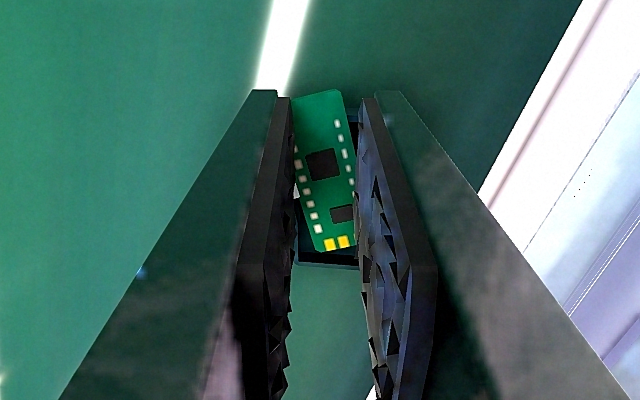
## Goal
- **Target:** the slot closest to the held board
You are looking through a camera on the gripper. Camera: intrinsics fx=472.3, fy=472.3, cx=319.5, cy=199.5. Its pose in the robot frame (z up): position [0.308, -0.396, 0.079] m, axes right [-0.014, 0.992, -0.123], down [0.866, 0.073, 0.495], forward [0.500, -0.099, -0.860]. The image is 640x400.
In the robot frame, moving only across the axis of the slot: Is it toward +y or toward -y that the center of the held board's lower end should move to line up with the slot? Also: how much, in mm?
+y, 0.3 mm

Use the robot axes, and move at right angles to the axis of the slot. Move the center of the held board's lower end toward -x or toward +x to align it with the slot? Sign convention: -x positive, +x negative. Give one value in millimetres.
-8.0

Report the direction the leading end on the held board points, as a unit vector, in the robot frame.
[0.00, -0.13, -0.99]

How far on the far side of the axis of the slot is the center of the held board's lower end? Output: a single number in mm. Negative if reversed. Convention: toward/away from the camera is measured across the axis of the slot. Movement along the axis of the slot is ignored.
-7.8

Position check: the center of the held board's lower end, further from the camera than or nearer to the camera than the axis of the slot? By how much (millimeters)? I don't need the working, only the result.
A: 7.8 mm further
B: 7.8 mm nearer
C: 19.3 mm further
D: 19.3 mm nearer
B

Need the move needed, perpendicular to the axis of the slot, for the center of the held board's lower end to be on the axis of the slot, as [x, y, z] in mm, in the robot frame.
[8.0, 0.3, 0.0]

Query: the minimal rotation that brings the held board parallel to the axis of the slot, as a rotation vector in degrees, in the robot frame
[7, 0, 0]

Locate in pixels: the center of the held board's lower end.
(327, 176)

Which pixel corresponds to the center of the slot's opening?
(331, 198)

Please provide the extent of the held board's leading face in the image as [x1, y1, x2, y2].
[270, 87, 375, 249]

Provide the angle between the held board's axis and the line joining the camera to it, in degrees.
27.4°

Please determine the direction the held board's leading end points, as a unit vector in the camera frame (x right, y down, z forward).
[-0.01, -0.50, 0.86]

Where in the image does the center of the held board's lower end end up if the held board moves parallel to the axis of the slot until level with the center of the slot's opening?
(331, 159)
